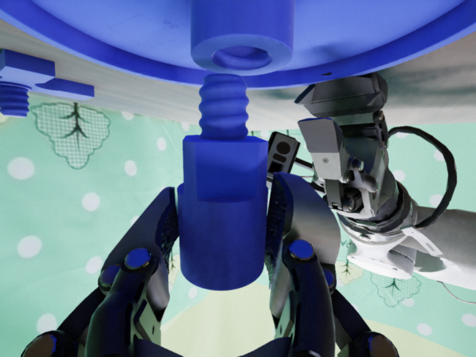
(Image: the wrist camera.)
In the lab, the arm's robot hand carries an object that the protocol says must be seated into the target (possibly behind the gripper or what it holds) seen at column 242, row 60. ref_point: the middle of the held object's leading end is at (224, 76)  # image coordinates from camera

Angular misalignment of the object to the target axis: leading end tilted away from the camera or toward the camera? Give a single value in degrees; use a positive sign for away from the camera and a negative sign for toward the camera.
-9
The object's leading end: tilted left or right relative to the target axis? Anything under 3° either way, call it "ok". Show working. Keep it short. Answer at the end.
Leading end at (224, 76)
50 mm back along its center line: (223, 188)
If it were straight, that would be at (222, 191)
The difference has a component of 0.3 px left
At about 2.15 px/mm, that's 0.3 / 2.15 = 0.1 mm
Its back end leans asin(0.1 / 50) = 0° that way
Answer: ok
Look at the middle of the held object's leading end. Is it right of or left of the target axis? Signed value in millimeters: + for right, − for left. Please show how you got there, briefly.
Leading end at (224, 76), target at (242, 60)
Gap along the axis ≈ 7.7 mm
Pushed straight in, it lands at (224, 57)
Its miss has a component of 18.0 px left
Scale that way ≈ 2.32 px/mm
Offset = 18.0 / 2.32 = 7.8 mm
Answer: -7.8
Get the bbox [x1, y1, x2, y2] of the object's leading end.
[203, 73, 244, 79]
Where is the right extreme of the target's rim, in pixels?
(271, 60)
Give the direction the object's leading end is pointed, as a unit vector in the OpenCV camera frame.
[0.02, -0.97, -0.25]
